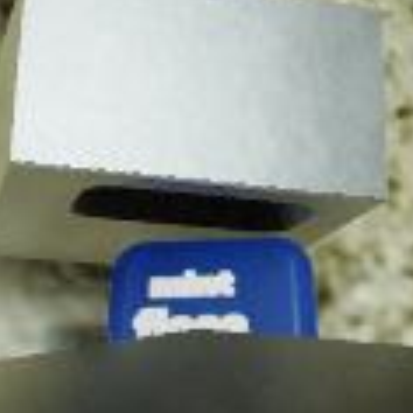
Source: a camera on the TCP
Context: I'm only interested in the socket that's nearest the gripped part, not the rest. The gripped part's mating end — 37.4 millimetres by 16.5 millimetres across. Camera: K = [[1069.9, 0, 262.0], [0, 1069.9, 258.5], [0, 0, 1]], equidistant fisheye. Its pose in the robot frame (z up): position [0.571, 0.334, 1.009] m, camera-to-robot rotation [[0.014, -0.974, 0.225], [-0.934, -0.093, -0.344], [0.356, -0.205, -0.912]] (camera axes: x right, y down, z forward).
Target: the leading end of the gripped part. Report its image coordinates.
(214, 250)

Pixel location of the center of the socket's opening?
(192, 210)

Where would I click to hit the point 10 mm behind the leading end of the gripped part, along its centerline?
(213, 300)

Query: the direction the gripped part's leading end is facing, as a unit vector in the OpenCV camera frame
[0.00, -0.89, 0.45]

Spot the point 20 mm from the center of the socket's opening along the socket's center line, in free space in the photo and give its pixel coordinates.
(190, 322)

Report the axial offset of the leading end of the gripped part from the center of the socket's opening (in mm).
6 mm

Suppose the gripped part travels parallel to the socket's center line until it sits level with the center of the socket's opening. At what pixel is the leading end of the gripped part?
(214, 220)

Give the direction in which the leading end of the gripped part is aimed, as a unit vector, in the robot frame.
[0.97, -0.07, -0.23]

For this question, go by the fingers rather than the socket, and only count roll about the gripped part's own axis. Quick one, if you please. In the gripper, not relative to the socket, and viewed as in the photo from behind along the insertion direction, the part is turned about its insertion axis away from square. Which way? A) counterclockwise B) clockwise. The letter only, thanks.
A

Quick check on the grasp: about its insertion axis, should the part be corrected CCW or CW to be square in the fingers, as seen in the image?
CW

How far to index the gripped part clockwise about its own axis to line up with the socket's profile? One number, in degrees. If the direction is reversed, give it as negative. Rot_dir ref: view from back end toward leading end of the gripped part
23.3

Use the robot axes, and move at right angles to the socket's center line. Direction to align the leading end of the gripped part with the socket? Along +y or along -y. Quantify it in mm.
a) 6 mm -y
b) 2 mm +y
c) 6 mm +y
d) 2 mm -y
c

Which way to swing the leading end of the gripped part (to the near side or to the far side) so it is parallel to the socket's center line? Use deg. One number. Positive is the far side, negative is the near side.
-14.2

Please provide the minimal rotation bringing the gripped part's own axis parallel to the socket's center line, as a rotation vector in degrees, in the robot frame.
[0, -13, 5]

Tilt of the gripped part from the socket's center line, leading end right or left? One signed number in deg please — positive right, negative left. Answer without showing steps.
0.4

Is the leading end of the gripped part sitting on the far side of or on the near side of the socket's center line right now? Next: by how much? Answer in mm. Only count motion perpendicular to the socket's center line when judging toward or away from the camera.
Hard to tell from this view: probably between 2 mm to the near side and 9 mm to the far side. A closer look or another angle would help.

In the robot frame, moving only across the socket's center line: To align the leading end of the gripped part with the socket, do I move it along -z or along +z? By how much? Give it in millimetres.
+z, 5 mm
